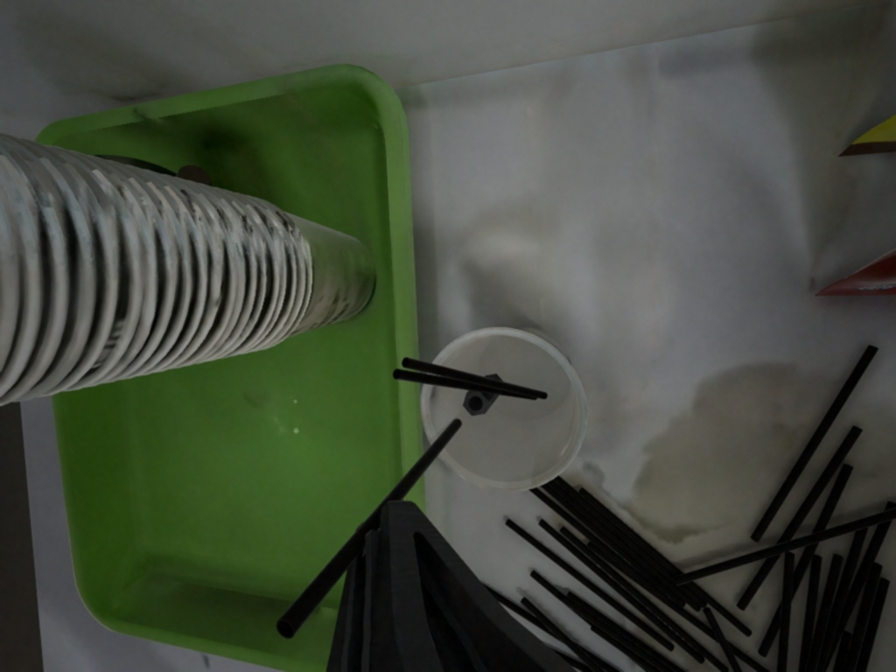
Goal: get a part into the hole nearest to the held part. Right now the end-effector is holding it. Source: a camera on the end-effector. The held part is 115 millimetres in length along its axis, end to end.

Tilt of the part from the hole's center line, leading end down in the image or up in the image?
Up

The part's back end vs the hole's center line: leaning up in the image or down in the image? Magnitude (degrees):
Down, 4°

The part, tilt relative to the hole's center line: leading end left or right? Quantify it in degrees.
Right, 2°

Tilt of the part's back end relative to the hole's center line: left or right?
Left
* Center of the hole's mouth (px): (475, 403)
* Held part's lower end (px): (457, 423)
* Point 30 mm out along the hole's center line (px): (460, 420)
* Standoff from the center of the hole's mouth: 35 mm
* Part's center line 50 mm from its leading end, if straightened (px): (416, 467)
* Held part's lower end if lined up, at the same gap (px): (457, 423)
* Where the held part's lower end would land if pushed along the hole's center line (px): (475, 403)
